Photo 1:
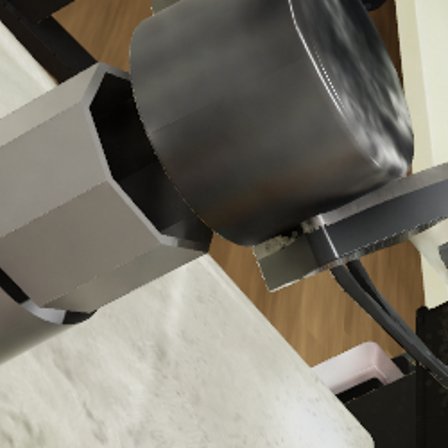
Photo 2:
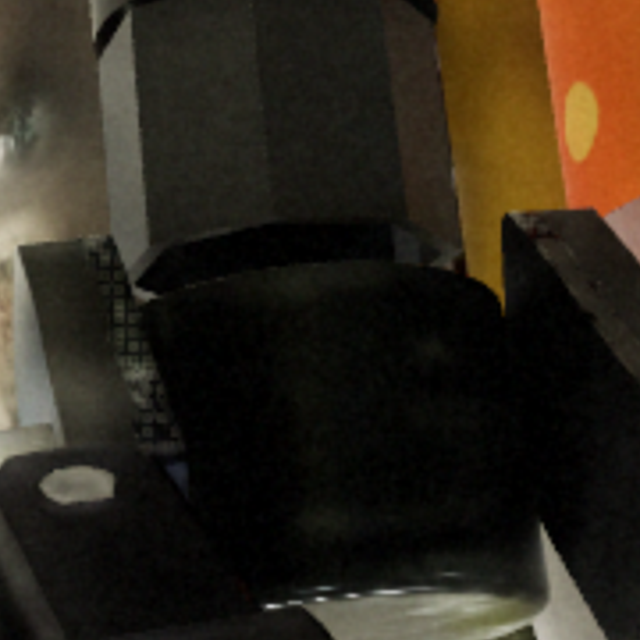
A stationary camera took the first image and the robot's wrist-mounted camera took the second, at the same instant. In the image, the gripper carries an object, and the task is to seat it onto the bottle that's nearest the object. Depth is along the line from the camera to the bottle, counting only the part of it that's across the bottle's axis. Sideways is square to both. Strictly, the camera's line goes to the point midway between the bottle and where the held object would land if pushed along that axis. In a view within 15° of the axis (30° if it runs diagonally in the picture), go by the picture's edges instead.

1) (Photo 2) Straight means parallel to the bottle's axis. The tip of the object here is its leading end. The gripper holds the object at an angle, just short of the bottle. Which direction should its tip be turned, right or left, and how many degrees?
Right, 3 degrees

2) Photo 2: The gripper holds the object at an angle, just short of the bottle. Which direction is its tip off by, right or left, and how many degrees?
Left, 3 degrees

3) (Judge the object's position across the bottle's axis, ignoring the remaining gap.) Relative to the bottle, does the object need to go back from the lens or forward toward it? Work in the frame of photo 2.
Back from the lens, 3.7 mm.

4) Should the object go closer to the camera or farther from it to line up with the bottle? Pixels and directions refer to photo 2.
Farther
